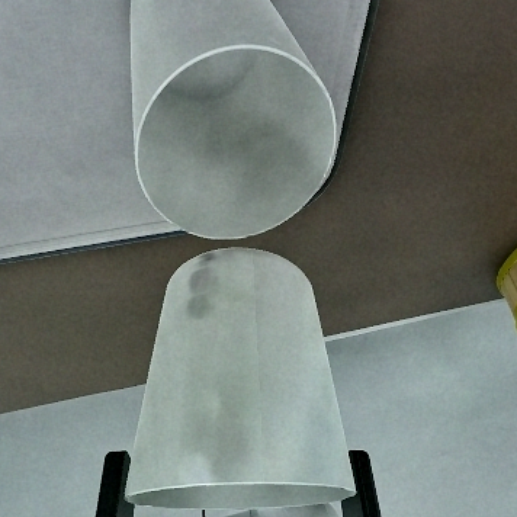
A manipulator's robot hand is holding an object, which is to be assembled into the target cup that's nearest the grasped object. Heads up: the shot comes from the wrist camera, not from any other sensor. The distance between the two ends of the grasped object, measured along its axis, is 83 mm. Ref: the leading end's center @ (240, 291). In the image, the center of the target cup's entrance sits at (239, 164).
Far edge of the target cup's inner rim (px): (255, 231)
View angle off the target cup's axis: 42 degrees
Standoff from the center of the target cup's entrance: 39.7 mm
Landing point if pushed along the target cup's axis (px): (219, 214)

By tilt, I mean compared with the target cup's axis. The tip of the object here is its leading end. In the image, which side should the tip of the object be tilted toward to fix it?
Left

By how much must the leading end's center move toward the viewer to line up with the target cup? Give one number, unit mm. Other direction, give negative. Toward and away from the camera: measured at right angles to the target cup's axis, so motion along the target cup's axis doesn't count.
20.3

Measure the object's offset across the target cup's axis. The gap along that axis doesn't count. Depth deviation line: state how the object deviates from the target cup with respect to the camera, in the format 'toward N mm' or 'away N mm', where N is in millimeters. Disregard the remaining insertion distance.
away 20.3 mm

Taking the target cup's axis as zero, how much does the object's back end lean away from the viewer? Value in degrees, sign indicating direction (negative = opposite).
-3

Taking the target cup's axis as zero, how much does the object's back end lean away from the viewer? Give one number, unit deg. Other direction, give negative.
-3

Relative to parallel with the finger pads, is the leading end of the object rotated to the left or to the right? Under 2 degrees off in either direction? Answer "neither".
neither
